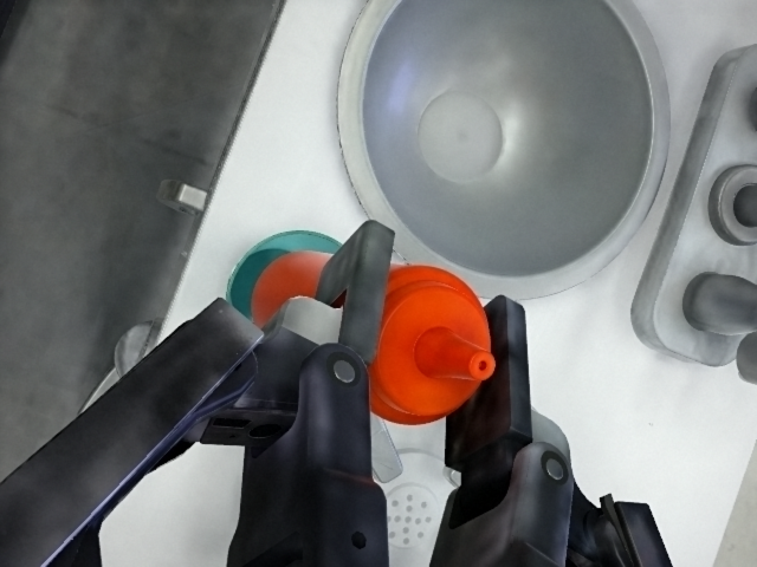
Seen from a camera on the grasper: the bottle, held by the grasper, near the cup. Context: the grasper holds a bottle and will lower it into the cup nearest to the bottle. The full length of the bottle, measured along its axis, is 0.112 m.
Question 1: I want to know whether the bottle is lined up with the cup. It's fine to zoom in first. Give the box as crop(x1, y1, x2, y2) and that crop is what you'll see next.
crop(170, 100, 530, 460)
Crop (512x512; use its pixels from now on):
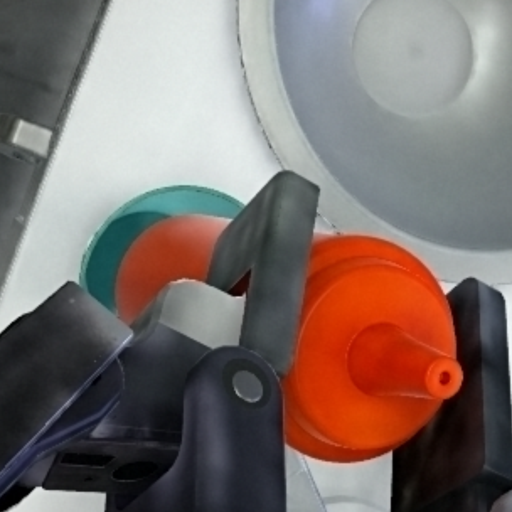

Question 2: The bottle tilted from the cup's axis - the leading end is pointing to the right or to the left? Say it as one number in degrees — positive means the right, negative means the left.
-7

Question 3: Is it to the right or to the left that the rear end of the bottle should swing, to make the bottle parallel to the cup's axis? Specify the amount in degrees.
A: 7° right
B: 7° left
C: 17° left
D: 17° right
B

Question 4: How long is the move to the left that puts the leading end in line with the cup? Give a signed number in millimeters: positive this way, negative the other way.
0.3

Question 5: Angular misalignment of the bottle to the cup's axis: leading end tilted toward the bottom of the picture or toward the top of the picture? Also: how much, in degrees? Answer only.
Up, 1°

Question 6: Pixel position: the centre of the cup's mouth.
(185, 290)

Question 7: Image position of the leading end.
(189, 290)

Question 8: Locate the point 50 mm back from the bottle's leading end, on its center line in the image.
(270, 319)

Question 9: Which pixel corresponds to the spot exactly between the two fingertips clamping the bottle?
(361, 263)

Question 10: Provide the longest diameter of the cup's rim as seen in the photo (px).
202 px

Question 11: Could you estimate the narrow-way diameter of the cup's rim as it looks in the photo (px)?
195 px

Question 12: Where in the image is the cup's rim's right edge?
(282, 288)

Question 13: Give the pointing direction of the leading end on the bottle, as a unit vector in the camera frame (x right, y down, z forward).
[-0.39, -0.08, 0.92]

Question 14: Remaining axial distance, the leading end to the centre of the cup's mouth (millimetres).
Unclear from nearly end-on: probably 0 to 25 mm. A look from the side would help.

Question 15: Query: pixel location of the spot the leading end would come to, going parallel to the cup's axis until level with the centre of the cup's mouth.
(186, 289)

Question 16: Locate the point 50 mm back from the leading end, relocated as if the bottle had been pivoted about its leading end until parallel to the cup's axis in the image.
(239, 314)
